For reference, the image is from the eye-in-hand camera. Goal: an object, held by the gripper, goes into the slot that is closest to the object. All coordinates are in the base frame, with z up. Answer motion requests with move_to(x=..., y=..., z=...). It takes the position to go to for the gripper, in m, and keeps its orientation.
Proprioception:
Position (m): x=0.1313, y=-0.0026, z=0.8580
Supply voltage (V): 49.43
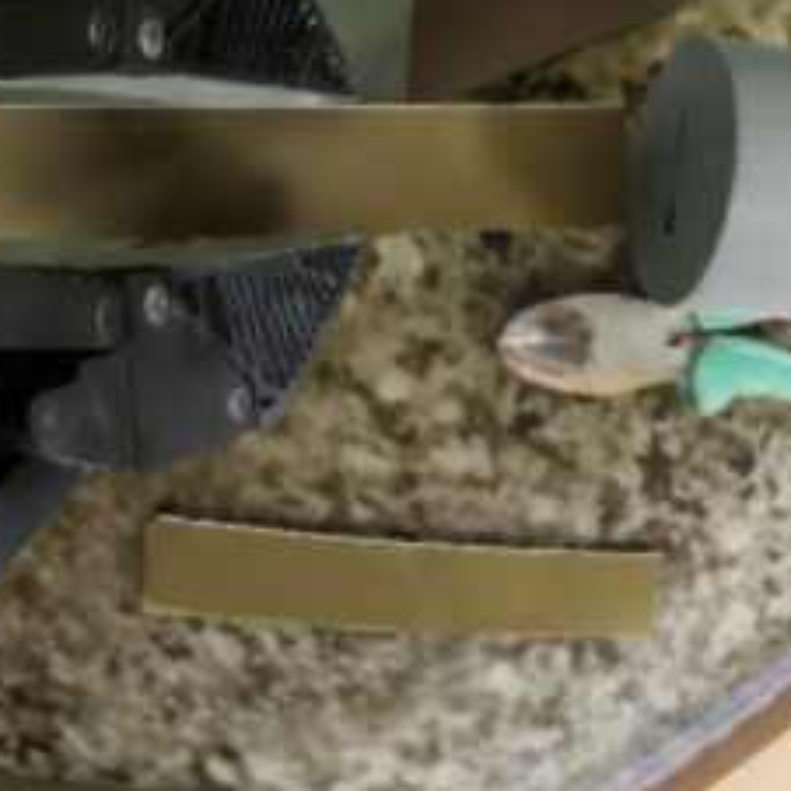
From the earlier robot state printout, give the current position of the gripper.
x=0.1313, y=-0.0026, z=0.8580

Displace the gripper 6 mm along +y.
move_to(x=0.1313, y=0.0034, z=0.8580)
